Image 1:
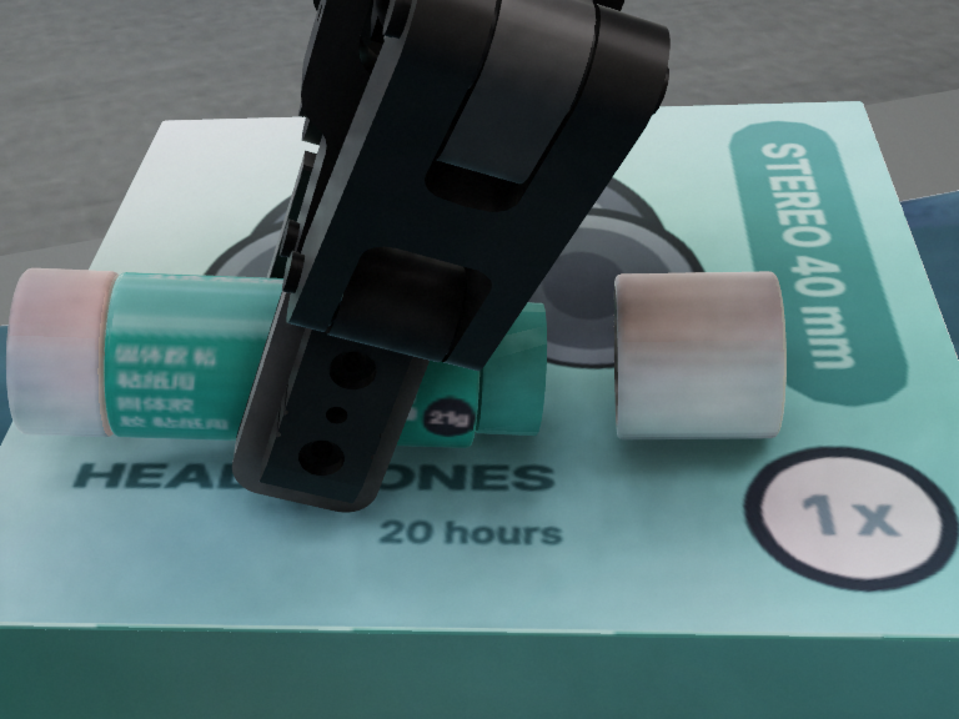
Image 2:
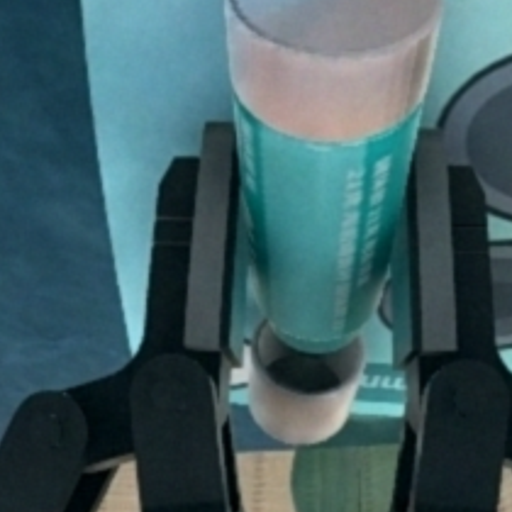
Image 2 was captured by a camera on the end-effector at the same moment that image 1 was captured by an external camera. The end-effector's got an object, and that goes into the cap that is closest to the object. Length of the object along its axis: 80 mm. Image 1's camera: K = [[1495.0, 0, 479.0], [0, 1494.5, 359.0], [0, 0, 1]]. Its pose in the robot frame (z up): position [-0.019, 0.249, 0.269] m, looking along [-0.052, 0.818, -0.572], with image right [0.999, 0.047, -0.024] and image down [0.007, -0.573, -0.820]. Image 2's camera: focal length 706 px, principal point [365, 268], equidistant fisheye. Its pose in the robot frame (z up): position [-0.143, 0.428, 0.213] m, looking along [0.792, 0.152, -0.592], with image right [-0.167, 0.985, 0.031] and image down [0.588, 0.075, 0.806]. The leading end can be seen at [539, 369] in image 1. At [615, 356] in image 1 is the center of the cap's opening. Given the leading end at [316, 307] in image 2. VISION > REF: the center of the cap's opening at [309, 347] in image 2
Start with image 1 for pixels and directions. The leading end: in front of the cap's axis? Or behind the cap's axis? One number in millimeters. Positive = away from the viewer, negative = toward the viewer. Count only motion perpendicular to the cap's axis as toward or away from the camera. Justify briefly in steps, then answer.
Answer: Image 1: leading end at [539, 369], cap at [615, 356]
Image 2: leading end at [316, 307], cap at [309, 347]
Let g be the gap along the axis, d the offset away from image 1's camera, and s the offset downward in image 1
s ≈ 1.8 mm
In image 1 it looks 12.0 mm out along the axis: 1.0 g + 0.02 d = 12.0
In image 2 it looks -0.1 mm across the axis (right is positive): 0.72 d - 0.69 s = -0.1
Solving: g = 12.0 mm, d = 1.6 mm
Final answer: 1.6

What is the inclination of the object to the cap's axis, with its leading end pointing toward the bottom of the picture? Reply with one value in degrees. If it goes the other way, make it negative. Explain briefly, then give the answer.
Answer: Leading end at [539, 369]
50 mm back along its center line: [218, 357]
If it were straight, that would be at [226, 373]
The difference has a component of 15.4 px toward the top of the picture
At about 6.36 px/mm, that's 15.4 / 6.36 = 2.4 mm
Its rear end leans asin(2.4 / 50) = 3° that way, so its leading end points toward the bottom of the picture
Final answer: 3

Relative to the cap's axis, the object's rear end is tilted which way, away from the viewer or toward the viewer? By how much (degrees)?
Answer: Toward, 8 degrees
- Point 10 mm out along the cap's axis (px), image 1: [551, 357]
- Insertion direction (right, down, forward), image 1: [1.00, -0.01, -0.07]
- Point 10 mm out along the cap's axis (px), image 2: [314, 322]
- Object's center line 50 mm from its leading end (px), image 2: [325, 148]
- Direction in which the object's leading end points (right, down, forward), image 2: [-0.08, 0.51, 0.86]
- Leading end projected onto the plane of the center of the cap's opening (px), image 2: [310, 337]
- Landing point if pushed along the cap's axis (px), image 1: [615, 368]

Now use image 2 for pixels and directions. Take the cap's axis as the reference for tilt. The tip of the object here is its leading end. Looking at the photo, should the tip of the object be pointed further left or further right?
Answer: It should be pointed further left.

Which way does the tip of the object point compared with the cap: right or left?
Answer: Right
